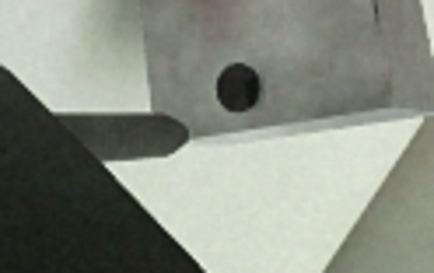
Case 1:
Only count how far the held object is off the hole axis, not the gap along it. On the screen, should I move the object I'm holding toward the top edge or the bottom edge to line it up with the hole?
top
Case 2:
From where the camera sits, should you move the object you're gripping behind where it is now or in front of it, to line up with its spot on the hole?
Behind
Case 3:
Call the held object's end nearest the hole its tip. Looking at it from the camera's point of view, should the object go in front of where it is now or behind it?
behind
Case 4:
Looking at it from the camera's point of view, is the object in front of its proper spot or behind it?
front
